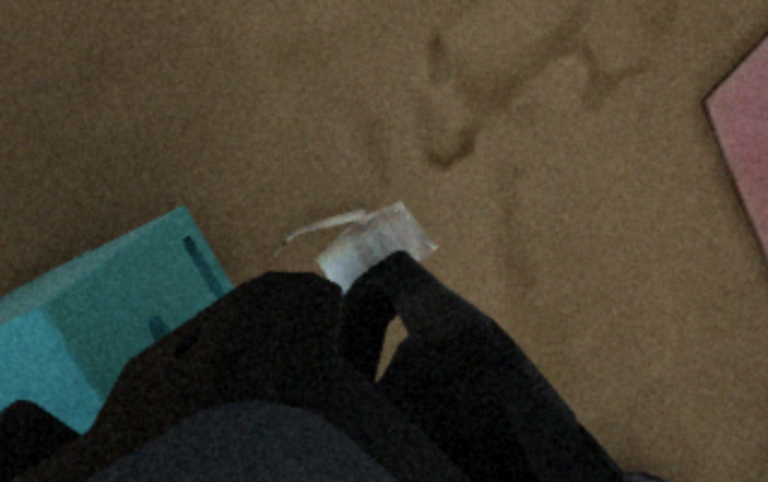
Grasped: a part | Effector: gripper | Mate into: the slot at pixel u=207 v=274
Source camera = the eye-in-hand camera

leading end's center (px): (330, 281)
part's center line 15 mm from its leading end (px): (381, 249)
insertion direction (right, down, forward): [-0.90, 0.44, 0.05]
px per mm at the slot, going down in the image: 3.8
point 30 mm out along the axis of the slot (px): (308, 224)
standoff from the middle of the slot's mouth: 30.2 mm
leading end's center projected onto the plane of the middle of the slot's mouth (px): (222, 333)
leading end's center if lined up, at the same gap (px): (309, 224)
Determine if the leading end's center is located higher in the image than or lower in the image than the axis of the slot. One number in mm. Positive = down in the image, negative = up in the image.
+15.3
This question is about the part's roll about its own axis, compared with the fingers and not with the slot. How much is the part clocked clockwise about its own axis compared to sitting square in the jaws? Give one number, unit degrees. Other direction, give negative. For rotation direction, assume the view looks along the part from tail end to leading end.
+6.9
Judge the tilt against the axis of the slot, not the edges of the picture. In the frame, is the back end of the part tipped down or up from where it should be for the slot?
up
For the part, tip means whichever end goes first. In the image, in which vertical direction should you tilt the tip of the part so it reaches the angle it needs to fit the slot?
Up
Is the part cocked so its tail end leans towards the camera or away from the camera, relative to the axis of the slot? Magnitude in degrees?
2.4 degrees away
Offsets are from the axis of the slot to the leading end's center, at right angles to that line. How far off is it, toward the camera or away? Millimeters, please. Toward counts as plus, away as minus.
+9.3 mm
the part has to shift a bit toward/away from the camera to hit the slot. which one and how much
away, 9.3 mm
